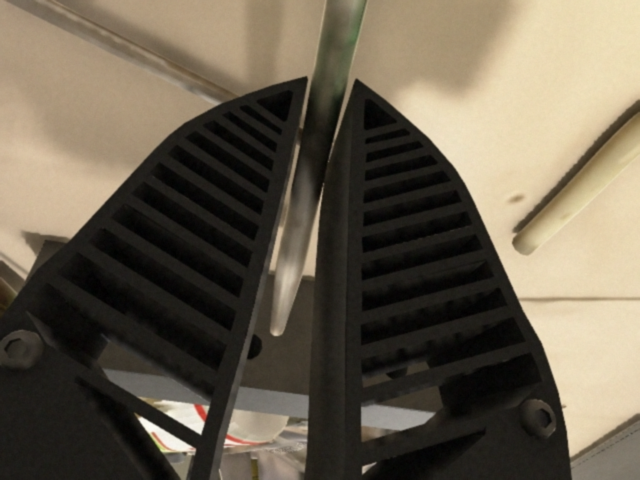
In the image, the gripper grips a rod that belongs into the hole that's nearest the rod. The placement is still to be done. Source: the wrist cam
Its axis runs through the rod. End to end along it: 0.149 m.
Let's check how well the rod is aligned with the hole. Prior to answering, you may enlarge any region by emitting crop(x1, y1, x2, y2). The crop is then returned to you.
crop(180, 270, 330, 420)
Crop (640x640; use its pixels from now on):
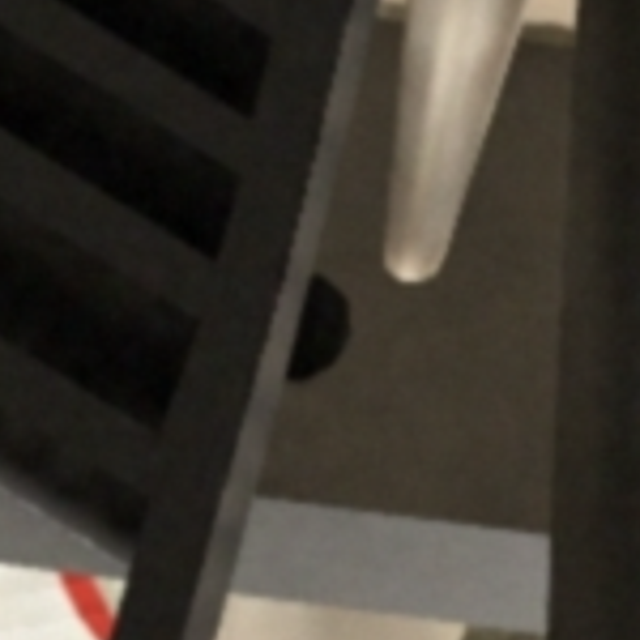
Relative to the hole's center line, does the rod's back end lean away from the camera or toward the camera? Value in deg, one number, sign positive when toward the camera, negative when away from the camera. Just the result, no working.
0
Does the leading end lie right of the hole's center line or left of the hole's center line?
Right
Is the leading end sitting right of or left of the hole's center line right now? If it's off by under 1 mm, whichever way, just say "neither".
Right
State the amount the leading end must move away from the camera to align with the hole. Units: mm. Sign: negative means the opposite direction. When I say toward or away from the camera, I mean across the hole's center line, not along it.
4.4
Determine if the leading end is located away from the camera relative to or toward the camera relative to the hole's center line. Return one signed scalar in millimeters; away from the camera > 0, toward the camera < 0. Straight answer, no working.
-4.4
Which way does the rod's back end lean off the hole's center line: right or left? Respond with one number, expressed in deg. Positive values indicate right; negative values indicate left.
0
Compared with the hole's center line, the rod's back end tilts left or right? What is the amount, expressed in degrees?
0°
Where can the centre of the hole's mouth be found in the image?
(294, 325)
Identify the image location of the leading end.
(413, 253)
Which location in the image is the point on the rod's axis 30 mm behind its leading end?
(458, 43)
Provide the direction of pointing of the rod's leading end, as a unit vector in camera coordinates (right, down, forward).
[-0.16, 0.54, 0.83]
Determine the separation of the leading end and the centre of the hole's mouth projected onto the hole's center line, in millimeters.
28.9 mm
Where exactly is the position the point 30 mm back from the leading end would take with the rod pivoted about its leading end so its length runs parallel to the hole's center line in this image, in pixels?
(459, 45)
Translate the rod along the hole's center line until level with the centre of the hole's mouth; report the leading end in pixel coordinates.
(382, 392)
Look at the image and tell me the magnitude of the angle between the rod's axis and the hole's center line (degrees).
0°
